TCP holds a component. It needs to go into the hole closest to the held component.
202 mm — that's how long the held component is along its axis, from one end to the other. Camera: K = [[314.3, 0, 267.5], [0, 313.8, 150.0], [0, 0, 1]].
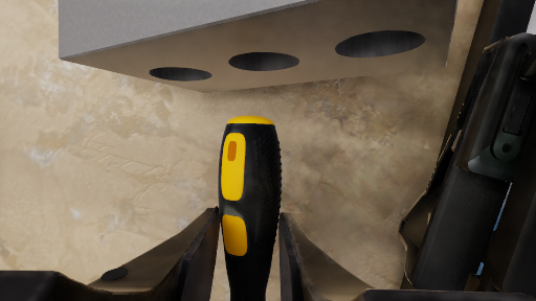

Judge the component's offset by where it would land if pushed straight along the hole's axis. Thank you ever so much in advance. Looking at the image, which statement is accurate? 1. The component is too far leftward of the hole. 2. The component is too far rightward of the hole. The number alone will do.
1
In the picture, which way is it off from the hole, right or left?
left
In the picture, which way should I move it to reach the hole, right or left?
right
